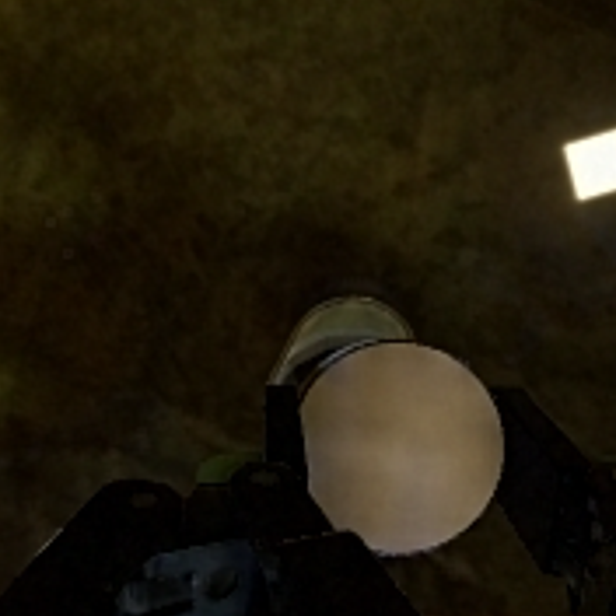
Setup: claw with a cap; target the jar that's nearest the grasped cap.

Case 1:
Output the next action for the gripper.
Swing the cap's back end 8° left and 11° to the far side, pivoting on its leading end. Shift the cap 9 mm left and 2 mm to the near side. Then slide it straight on.

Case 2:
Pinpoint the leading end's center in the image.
(387, 440)

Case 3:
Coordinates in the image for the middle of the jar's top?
(347, 425)

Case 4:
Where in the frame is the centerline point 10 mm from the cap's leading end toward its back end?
(395, 445)

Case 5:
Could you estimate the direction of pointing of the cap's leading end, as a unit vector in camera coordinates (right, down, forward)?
[0.00, 0.09, 1.00]

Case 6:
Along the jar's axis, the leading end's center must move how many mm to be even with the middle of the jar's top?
Hard to tell at this size: roughly 0 to 11 mm. A closer look would help.

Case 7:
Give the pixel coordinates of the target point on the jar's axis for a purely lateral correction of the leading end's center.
(347, 434)

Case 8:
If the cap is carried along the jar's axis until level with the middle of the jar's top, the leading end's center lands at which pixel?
(386, 431)

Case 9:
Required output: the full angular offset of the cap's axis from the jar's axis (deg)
14°
